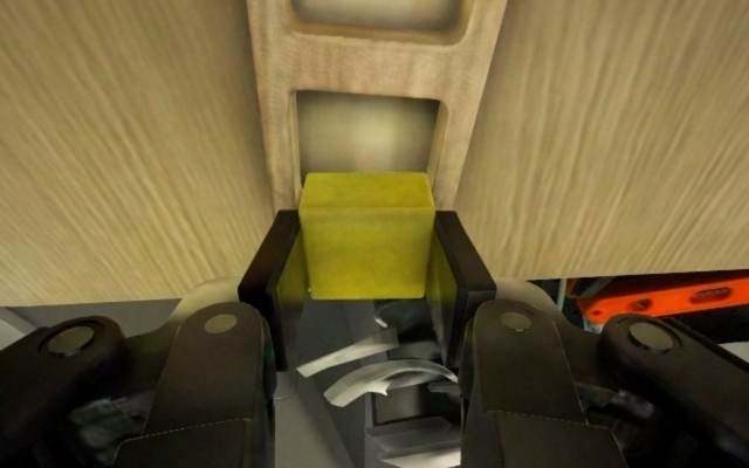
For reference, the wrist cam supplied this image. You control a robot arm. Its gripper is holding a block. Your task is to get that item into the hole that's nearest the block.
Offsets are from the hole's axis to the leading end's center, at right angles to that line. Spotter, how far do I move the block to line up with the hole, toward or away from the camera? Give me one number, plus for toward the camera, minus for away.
+14 mm
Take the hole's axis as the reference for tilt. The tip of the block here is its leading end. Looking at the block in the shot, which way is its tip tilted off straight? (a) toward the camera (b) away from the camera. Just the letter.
b
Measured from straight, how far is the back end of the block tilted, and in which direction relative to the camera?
2.7°, toward the camera
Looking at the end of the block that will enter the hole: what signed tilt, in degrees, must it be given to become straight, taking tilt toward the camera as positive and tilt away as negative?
2.7°
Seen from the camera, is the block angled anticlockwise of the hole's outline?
Yes
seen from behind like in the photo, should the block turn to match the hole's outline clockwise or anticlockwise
clockwise
